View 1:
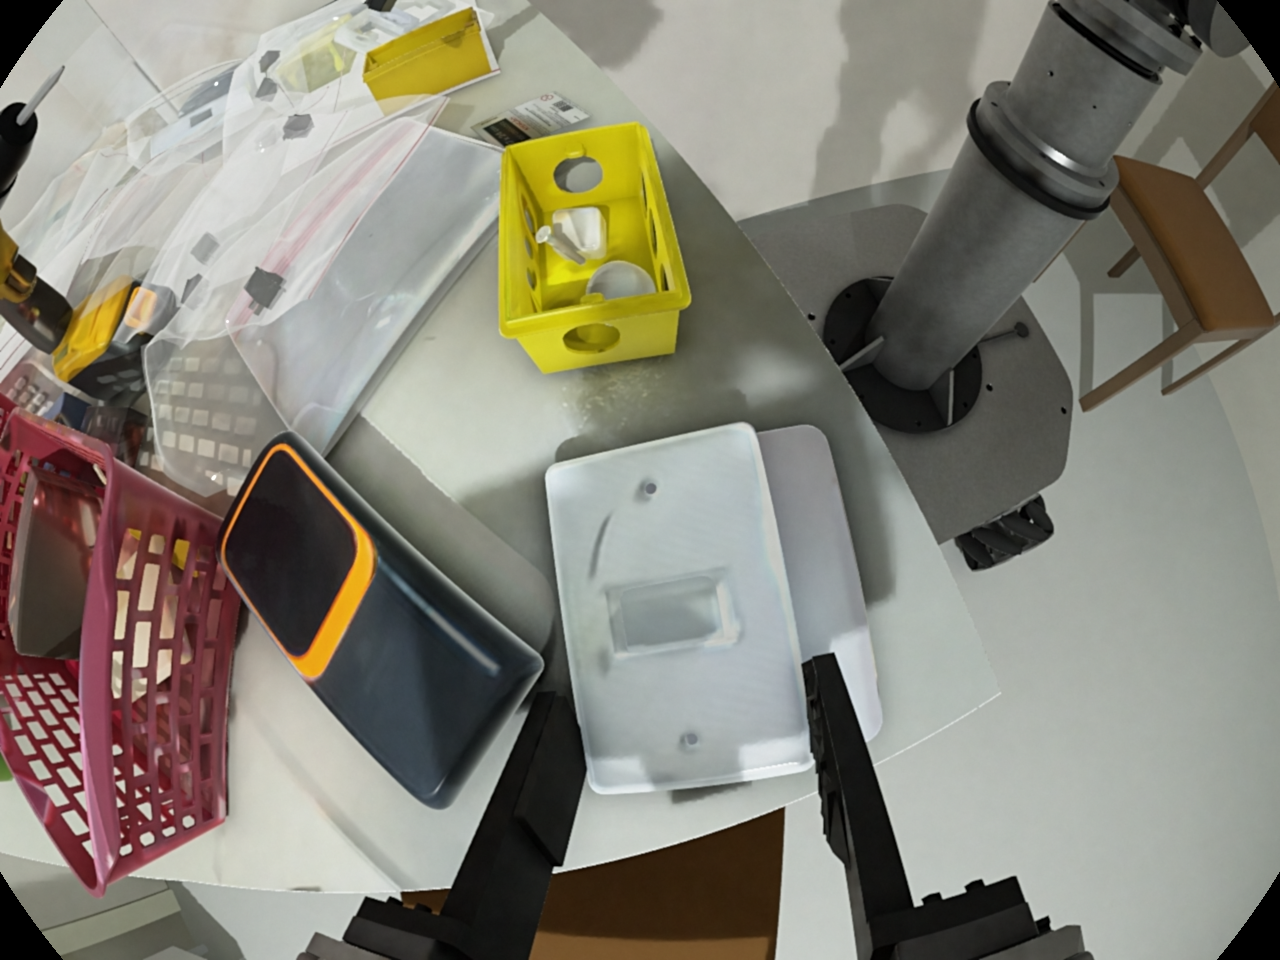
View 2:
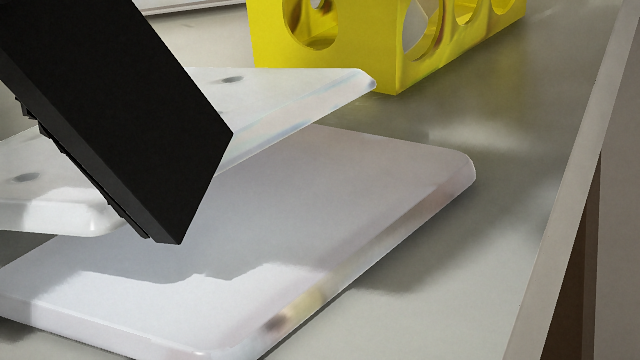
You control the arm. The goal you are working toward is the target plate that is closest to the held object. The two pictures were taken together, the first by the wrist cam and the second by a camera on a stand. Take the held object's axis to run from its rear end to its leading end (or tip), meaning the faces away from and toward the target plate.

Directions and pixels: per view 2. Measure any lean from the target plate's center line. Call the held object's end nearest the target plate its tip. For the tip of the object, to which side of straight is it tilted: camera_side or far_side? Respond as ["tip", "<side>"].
["tip", "camera_side"]

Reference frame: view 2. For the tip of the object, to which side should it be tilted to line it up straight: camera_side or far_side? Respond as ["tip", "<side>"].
["tip", "far_side"]

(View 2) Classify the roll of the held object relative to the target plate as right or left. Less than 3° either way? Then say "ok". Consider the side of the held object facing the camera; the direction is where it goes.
ok

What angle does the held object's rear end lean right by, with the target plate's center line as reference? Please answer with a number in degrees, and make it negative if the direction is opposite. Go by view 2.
-5.6

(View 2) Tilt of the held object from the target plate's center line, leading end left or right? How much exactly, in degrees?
5.6° right

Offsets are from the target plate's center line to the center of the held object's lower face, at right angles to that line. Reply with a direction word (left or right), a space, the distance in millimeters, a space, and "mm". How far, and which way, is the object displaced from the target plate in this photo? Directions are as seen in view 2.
left 23.1 mm

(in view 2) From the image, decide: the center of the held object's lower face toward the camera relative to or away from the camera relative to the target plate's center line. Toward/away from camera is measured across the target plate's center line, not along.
Away
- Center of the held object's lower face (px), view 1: [673, 613]
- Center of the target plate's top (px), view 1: [766, 599]
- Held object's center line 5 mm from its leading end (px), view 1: [670, 613]
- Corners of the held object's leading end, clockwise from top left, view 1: [546, 467], [752, 420], [817, 766], [591, 791]
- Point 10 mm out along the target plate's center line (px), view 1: [771, 598]
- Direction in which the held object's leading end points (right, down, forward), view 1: [0.24, 0.24, 0.94]
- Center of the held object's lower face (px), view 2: [143, 148]
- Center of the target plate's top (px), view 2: [246, 212]
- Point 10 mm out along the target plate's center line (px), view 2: [243, 173]
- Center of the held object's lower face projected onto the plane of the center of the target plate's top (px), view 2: [147, 187]
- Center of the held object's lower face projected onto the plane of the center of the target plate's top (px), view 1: [674, 613]
